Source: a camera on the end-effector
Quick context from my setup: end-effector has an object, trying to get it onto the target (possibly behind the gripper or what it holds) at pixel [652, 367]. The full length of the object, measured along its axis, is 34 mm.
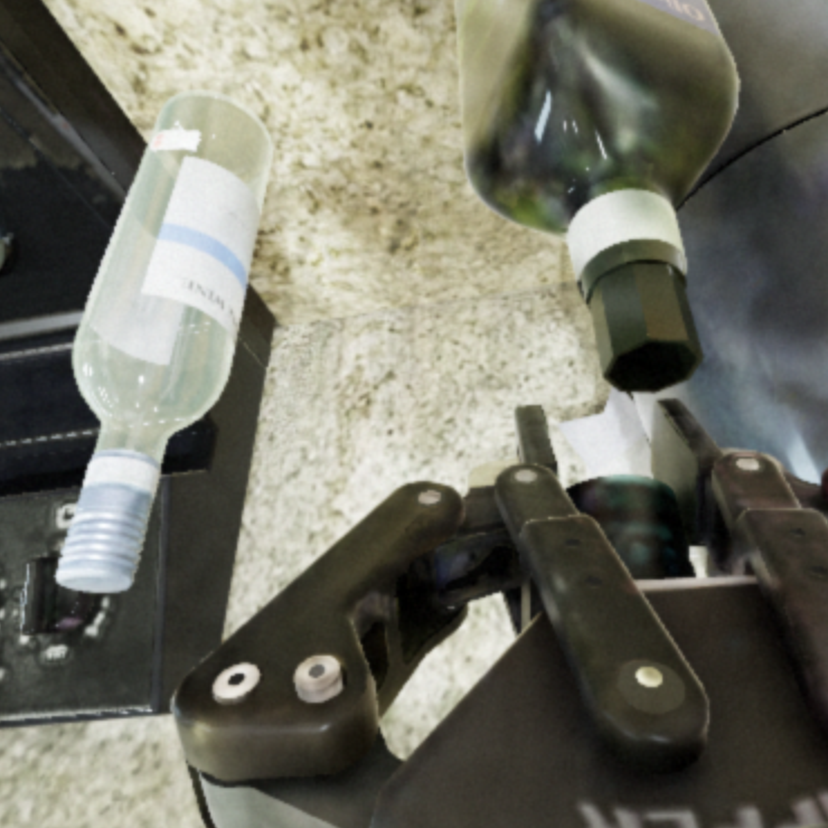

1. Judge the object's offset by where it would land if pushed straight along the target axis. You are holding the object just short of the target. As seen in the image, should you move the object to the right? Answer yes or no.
Yes

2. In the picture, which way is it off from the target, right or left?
left

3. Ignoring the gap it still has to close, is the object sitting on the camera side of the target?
No

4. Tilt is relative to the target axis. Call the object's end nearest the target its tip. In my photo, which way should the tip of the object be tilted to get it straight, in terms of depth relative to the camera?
Toward the camera

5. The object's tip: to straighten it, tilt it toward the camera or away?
Toward, by 8°.

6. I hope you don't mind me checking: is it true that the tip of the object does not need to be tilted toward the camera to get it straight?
No
